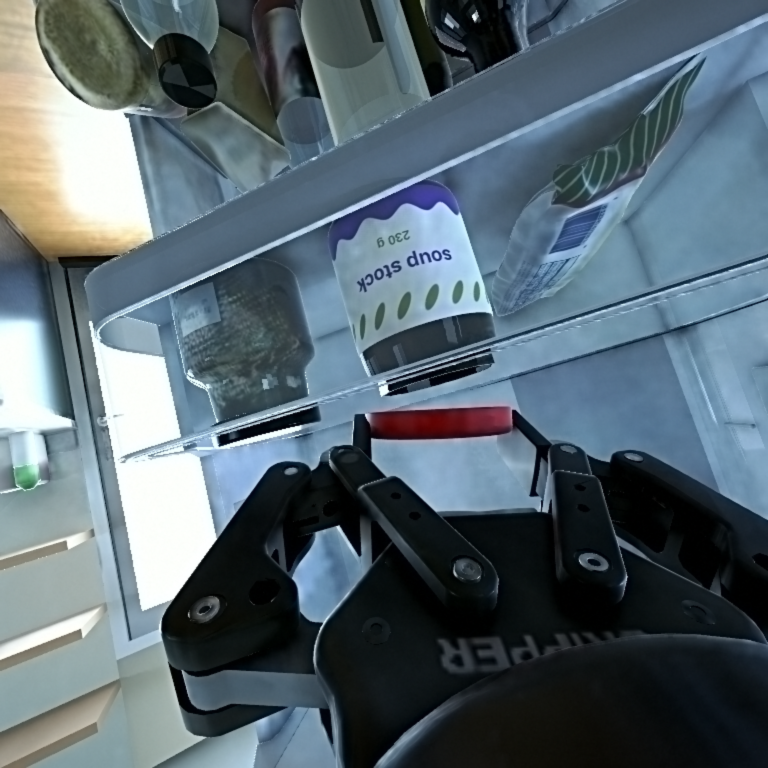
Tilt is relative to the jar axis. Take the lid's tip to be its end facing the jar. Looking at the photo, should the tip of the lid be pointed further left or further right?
It should be pointed further left.
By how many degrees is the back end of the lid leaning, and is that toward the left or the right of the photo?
12°, toward the left.
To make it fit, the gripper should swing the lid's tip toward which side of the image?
Left
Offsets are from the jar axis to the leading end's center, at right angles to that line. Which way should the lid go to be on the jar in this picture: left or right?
right
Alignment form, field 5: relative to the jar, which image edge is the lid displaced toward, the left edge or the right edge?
Left edge
